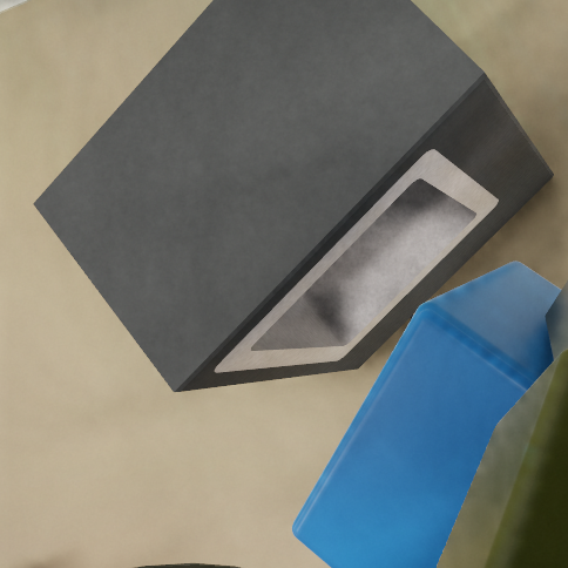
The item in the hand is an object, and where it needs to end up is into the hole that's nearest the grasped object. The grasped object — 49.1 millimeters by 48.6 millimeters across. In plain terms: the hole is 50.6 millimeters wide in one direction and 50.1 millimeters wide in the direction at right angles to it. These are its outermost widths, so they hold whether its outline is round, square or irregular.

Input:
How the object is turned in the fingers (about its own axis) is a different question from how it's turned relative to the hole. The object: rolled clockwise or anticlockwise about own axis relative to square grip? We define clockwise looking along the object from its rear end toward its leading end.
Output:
anticlockwise
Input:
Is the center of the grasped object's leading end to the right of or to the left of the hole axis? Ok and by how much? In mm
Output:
left, 8.9 mm
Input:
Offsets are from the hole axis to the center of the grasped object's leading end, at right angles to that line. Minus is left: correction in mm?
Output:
8.9 mm
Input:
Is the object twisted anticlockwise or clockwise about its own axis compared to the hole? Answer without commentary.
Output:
anticlockwise
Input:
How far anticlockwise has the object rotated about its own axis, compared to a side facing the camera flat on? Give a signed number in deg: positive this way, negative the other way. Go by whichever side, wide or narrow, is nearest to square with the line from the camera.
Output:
+28
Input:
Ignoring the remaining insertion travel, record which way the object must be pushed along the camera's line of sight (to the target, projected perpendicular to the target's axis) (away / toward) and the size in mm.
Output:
Away, 27.5 mm
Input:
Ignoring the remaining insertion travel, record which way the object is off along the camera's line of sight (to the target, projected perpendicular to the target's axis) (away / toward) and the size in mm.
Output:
Toward, 27.5 mm
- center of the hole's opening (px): (376,274)
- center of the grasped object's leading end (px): (411,380)
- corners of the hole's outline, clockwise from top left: (418,176), (478,214), (345,346), (247,351)
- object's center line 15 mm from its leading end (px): (475,429)
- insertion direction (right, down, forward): [-0.66, -0.71, 0.25]
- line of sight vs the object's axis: 79°
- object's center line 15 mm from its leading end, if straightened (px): (464,442)
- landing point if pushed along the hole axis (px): (316,269)
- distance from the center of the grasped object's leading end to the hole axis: 28.9 mm
